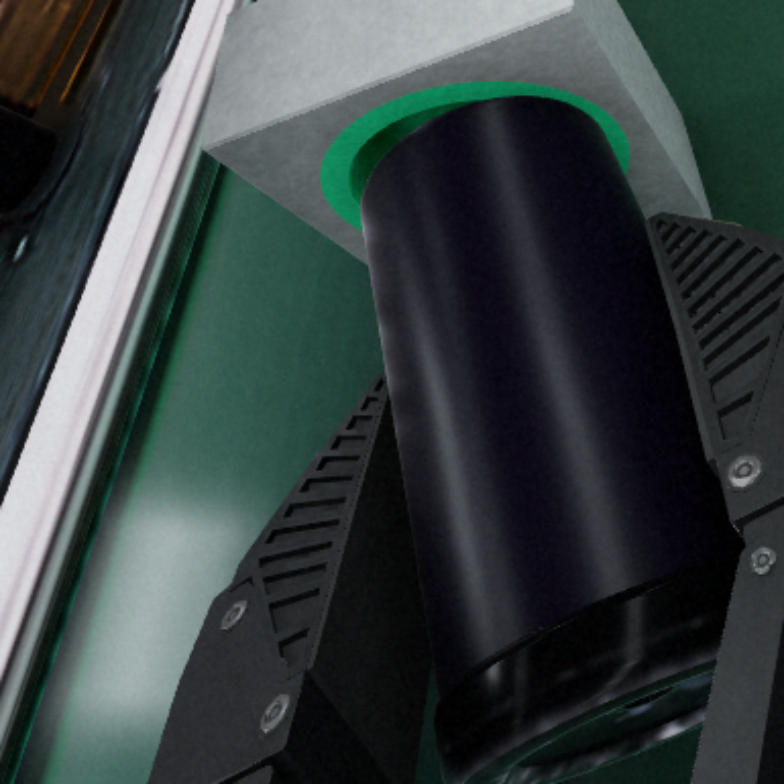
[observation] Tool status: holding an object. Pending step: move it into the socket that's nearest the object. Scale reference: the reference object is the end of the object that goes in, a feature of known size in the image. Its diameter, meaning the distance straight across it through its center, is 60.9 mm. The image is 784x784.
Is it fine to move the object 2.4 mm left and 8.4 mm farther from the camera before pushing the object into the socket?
Not yet. Swing the object's tail end 10.3 deg left and 5.1 deg farther from the camera, pivoting on its leading end. Then make that move, and slide it straight in.
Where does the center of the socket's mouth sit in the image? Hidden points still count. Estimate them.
[477, 176]
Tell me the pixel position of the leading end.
[488, 184]
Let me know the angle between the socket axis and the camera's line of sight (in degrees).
58.7
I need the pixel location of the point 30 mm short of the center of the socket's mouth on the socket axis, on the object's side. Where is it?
[486, 293]
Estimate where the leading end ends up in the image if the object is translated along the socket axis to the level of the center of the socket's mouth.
[485, 157]
